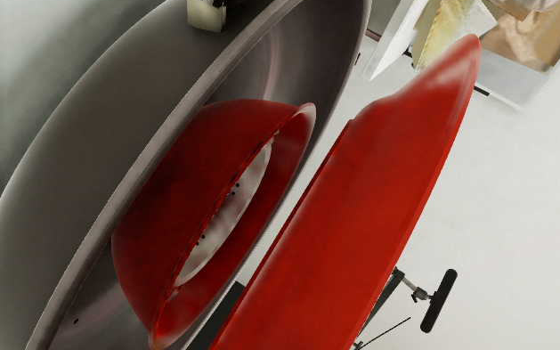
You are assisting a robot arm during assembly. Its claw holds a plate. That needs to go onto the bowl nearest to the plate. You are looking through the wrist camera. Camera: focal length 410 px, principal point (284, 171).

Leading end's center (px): (272, 247)
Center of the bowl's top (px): (245, 225)
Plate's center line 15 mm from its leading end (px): (297, 262)
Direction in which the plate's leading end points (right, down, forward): [-0.85, -0.52, 0.08]
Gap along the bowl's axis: 23 mm
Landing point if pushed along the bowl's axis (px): (235, 223)
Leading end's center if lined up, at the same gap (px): (277, 246)

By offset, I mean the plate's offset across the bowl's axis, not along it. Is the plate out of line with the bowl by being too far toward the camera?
Yes

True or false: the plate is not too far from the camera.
True

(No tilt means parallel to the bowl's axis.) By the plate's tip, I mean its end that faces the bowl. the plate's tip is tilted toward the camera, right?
yes

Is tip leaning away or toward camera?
toward

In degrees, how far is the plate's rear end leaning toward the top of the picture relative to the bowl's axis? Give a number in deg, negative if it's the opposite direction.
+1

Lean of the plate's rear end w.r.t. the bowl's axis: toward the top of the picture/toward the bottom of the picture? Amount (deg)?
Up, 1°
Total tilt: 4°
